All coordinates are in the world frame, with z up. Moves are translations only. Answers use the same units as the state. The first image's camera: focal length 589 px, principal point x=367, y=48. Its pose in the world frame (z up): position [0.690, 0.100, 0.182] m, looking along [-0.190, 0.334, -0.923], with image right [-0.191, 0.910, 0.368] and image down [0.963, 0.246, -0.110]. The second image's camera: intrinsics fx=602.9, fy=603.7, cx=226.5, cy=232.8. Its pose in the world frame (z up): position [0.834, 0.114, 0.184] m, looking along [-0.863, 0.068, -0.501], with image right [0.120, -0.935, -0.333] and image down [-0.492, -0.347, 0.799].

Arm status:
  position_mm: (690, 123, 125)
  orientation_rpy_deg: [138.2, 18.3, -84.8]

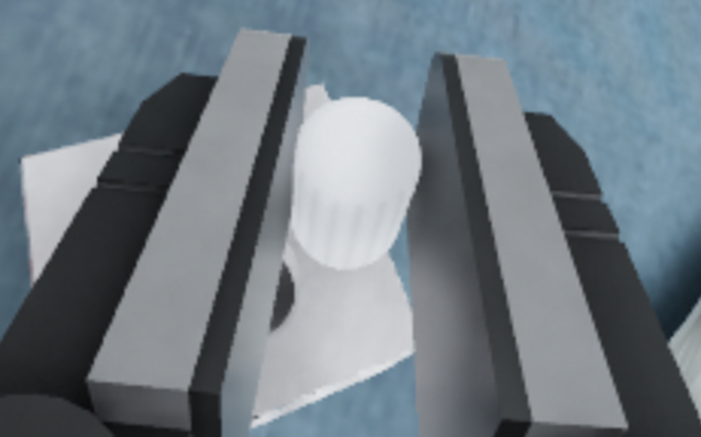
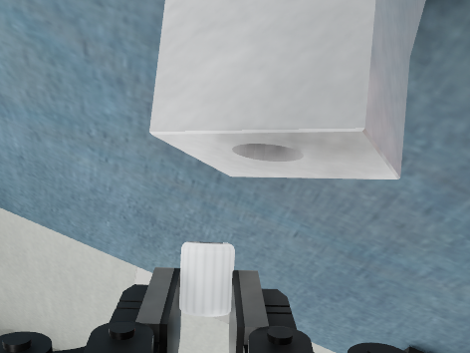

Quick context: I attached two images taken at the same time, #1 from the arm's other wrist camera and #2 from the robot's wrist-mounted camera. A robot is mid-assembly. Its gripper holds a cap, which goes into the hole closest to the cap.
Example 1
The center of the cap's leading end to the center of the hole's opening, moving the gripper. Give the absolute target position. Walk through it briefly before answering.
Now at (690, 123, 125)
Move by (14, -6, -23)
x: 690 + 14 = 704
y: 123 - 6 = 117
z: 125 - 23 = 102
Answer: (704, 117, 102)
